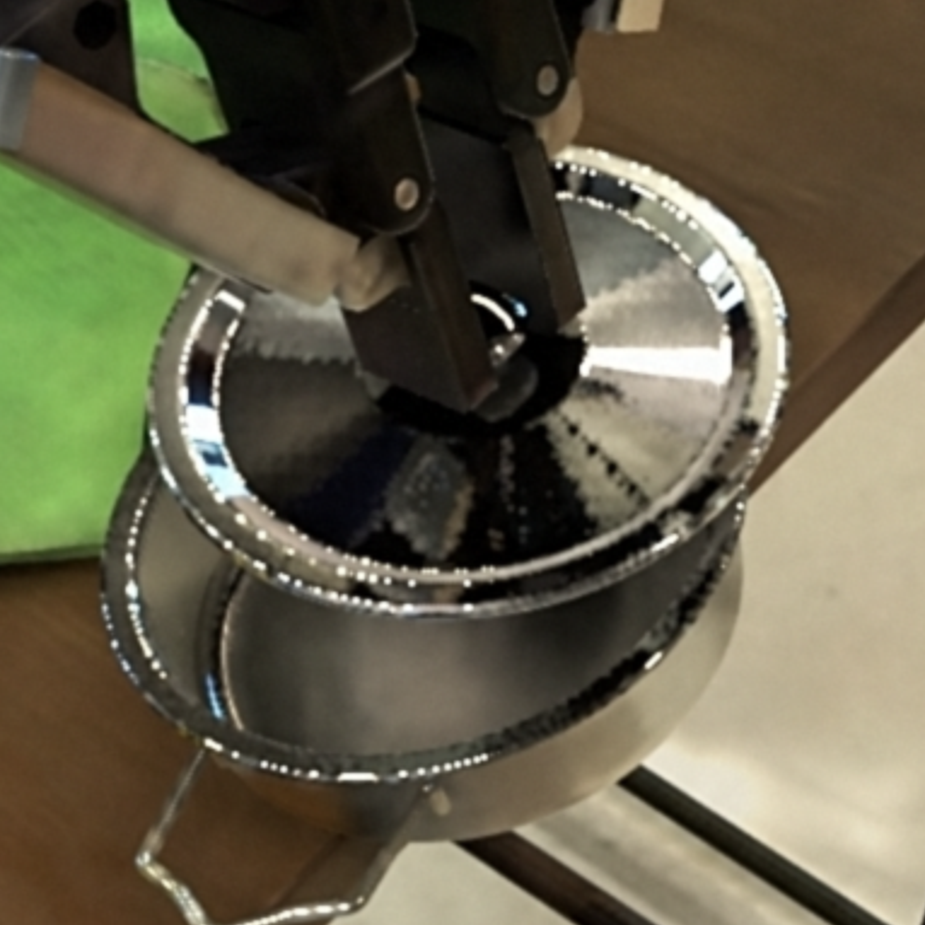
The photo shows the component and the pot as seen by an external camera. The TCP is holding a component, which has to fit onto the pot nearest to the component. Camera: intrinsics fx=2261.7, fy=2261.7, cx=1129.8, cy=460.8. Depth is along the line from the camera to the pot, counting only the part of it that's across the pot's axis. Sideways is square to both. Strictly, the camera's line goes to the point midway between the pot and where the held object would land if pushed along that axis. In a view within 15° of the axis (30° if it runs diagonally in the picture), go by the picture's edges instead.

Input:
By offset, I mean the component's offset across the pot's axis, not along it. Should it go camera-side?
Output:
Yes.
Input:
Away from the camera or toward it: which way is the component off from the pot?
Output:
away
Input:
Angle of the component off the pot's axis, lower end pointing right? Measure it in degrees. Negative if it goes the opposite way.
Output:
-6
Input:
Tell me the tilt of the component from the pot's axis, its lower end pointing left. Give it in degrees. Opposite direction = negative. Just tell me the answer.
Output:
6
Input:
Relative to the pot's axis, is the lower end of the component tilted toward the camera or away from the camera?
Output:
Away
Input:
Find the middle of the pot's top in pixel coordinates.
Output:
[427, 501]
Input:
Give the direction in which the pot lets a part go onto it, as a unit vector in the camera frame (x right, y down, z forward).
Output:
[0.03, 0.62, 0.78]
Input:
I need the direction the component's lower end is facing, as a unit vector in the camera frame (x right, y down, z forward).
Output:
[-0.08, 0.61, 0.78]
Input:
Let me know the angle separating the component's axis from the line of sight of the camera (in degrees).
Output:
41 deg
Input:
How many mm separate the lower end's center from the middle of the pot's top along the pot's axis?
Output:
5 mm
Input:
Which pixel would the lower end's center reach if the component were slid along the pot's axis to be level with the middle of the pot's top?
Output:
[486, 390]
